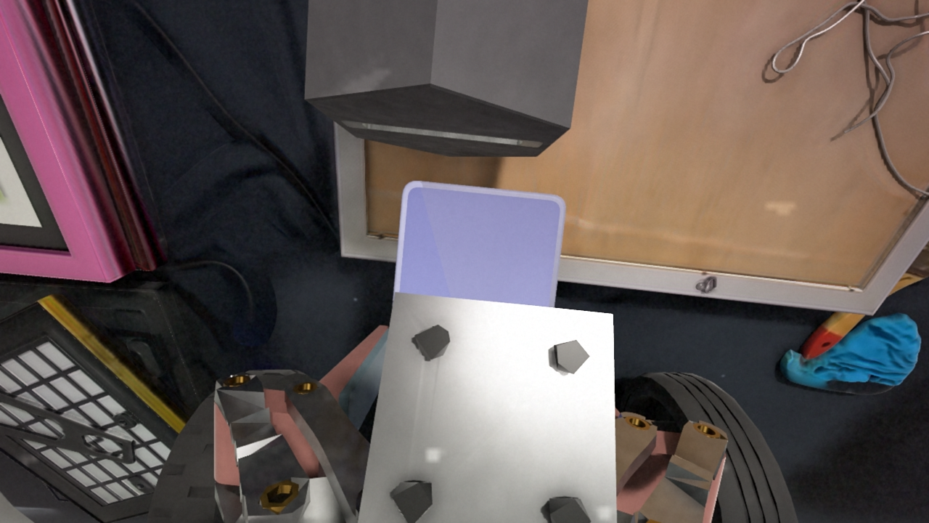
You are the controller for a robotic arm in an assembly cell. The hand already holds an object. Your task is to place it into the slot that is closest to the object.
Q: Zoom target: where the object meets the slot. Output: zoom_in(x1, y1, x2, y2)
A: zoom_in(260, 0, 700, 440)
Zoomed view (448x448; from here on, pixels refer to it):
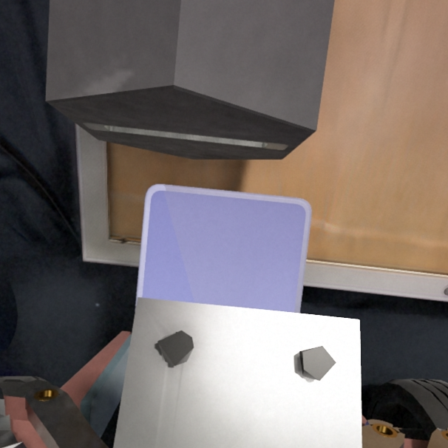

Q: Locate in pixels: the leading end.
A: (229, 191)

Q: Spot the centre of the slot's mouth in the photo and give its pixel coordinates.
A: (186, 136)

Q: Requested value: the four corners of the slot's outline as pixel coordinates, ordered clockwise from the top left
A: (102, 125), (268, 143), (264, 147), (109, 130)

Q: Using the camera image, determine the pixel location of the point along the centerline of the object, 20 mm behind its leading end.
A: (224, 237)

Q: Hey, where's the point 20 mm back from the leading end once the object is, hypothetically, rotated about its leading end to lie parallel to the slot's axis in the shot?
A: (224, 237)

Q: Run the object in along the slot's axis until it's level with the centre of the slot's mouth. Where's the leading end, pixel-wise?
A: (235, 137)

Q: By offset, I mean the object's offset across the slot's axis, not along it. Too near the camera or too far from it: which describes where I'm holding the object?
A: Too near the camera.

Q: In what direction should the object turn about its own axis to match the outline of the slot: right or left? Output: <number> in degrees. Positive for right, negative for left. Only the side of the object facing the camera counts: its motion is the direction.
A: 1

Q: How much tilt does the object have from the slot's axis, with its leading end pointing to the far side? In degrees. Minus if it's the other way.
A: 3

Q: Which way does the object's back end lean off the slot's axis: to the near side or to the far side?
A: near side

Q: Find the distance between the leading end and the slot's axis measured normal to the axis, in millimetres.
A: 23.0 mm
